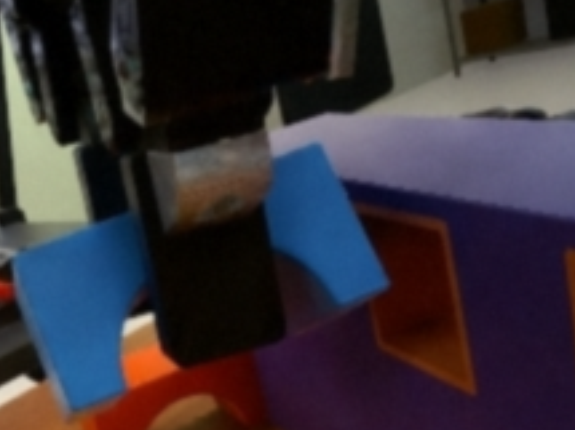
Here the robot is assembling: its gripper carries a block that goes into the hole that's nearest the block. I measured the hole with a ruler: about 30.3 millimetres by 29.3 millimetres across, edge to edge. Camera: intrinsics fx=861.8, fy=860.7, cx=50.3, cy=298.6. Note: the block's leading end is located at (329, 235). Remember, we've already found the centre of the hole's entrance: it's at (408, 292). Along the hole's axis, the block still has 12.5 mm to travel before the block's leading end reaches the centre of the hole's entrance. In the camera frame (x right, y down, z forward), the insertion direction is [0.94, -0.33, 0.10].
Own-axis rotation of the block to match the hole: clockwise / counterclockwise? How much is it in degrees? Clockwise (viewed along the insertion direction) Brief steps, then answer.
Across its leading end, its midline runs from (297, 167) to (362, 304)
Matched to the hole, that would run from (311, 162) to (346, 304)
So it's rolled about 27° counterclockwise
Answer: Clockwise, 27 degrees
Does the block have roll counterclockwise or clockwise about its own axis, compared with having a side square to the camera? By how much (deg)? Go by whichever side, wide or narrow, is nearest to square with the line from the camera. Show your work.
Across its leading end, its midline runs from (297, 167) to (362, 304)
Square to the camera, that would run from (301, 164) to (357, 306)
So it's rolled about 9° counterclockwise
Answer: Counterclockwise, 9 degrees
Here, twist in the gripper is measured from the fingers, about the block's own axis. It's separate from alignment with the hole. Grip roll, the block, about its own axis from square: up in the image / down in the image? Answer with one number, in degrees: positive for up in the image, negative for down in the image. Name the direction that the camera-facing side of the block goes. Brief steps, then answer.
Across its leading end, its midline runs from (297, 167) to (362, 304)
Square in the fingers, that would run from (310, 162) to (347, 304)
So it's rolled about 26° up in the image
Answer: 26
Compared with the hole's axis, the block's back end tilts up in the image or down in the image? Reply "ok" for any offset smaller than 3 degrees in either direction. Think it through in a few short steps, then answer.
Leading end at (329, 235)
50 mm back along its center line: (89, 326)
If it were straight, that would be at (87, 319)
The difference has a component of 7.0 px down in the image
At about 5.32 px/mm, that's 7.0 / 5.32 = 1.3 mm
Its back end leans asin(1.3 / 50) = 1° that way, so its leading end points up in the image
Answer: ok
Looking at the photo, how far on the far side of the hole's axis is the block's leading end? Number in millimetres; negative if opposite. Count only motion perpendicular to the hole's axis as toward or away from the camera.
-3.6
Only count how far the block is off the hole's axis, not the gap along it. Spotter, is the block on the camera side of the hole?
Yes
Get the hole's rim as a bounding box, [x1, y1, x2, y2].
[354, 210, 467, 383]
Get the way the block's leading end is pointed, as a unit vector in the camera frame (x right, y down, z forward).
[0.93, -0.35, 0.10]
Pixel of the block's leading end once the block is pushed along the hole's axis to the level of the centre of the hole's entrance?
(387, 214)
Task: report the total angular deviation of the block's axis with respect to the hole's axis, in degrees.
2 degrees
